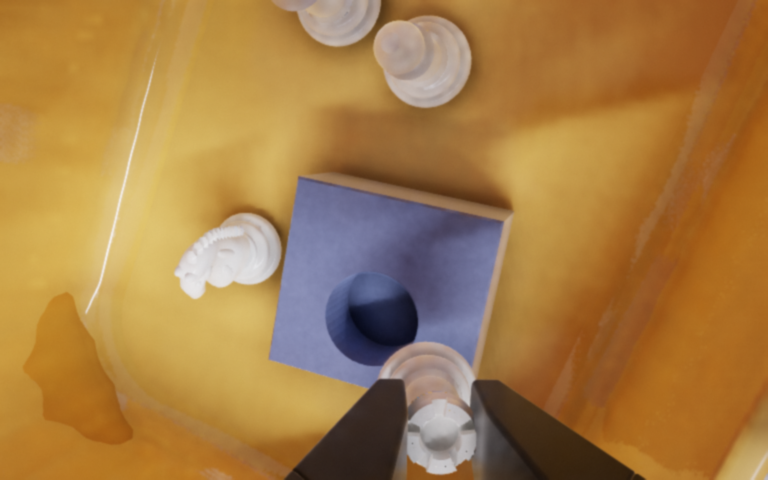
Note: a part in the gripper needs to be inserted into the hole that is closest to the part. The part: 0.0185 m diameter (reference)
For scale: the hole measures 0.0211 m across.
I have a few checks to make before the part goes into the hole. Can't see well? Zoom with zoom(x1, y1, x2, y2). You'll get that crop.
zoom(240, 110, 610, 480)
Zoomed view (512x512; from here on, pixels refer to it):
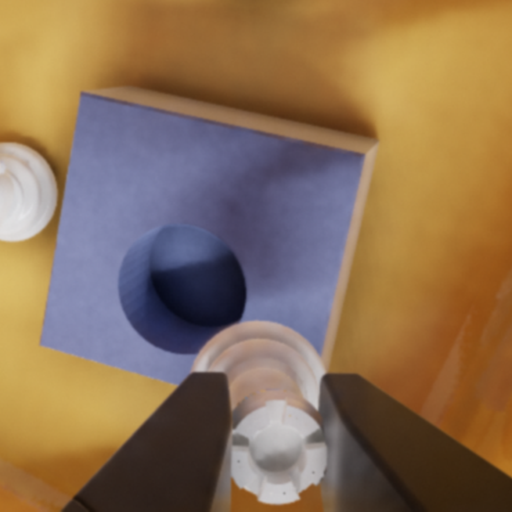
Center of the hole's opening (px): (181, 289)
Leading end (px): (257, 388)
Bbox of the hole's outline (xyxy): [118, 224, 246, 354]
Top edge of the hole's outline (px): (180, 223)
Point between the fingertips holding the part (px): (263, 418)
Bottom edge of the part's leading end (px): (257, 456)
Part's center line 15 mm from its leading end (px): (267, 418)
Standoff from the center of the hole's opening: 2.11 cm
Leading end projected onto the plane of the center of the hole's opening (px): (285, 342)
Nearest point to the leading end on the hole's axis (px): (137, 326)

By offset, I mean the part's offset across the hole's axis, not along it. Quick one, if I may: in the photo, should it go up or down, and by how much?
Up, 7.2 mm

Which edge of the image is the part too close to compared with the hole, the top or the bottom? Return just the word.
bottom

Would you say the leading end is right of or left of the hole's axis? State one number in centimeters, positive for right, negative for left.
1.69

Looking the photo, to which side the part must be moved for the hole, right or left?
Left

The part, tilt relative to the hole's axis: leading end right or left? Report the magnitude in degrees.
16 deg left

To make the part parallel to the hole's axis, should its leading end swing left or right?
Right

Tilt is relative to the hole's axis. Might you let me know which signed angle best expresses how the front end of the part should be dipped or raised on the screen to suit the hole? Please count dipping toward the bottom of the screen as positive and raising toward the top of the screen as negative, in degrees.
-6°

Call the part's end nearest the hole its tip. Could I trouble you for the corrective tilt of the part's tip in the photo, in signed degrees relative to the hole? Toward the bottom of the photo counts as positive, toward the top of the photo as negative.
-6°
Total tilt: 18 deg
